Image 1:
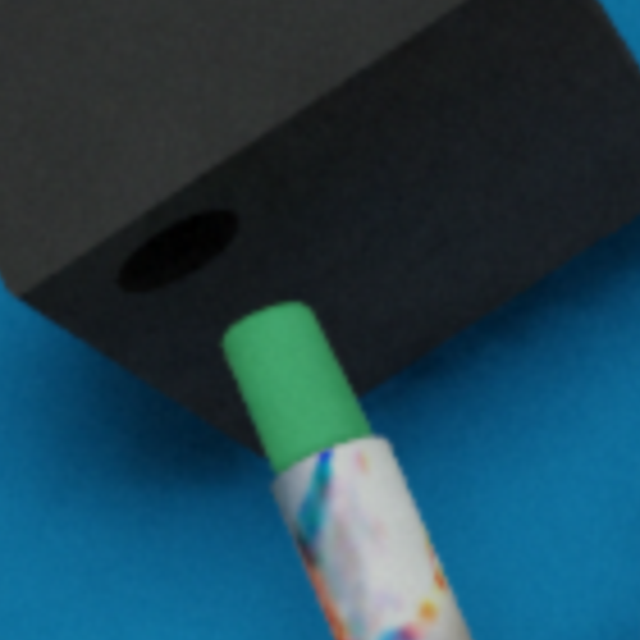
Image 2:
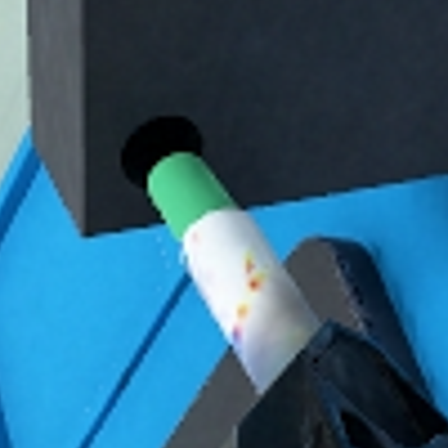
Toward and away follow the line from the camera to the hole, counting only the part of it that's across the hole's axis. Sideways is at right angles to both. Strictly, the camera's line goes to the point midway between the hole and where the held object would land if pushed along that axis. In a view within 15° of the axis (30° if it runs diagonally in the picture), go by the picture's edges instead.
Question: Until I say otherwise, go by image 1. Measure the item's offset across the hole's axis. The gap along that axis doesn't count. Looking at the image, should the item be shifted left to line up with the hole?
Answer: Yes
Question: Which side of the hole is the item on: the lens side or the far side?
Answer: the lens side
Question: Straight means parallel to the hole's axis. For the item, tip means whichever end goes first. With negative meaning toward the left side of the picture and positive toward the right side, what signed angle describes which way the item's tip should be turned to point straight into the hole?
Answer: -8°
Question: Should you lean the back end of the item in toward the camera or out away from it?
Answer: toward
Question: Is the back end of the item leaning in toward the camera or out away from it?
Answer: away
